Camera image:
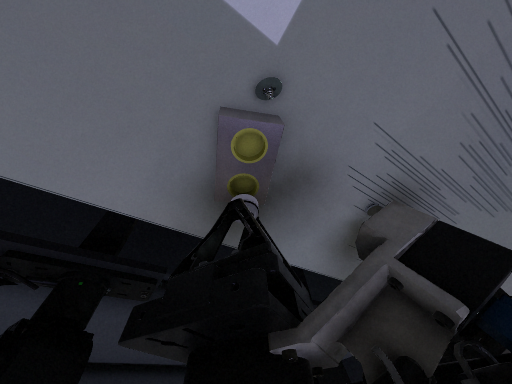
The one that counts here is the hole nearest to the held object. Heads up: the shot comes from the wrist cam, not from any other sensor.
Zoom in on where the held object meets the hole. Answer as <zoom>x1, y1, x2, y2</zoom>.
<zoom>180, 150, 280, 250</zoom>
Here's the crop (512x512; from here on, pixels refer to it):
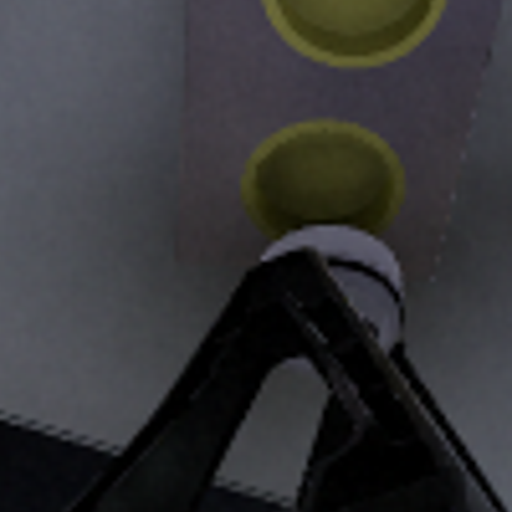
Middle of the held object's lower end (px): [328, 280]
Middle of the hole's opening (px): [323, 190]
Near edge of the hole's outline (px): [320, 130]
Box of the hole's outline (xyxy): [252, 130, 393, 245]
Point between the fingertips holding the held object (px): [331, 318]
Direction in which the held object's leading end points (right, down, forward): [-0.06, -0.61, 0.79]
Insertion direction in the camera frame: [-0.09, -0.60, 0.80]
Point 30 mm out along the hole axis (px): [329, 290]
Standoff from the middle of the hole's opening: 20.1 mm
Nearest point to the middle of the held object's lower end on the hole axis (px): [327, 254]
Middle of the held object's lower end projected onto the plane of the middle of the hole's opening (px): [324, 216]
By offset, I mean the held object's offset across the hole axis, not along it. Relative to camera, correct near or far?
Near
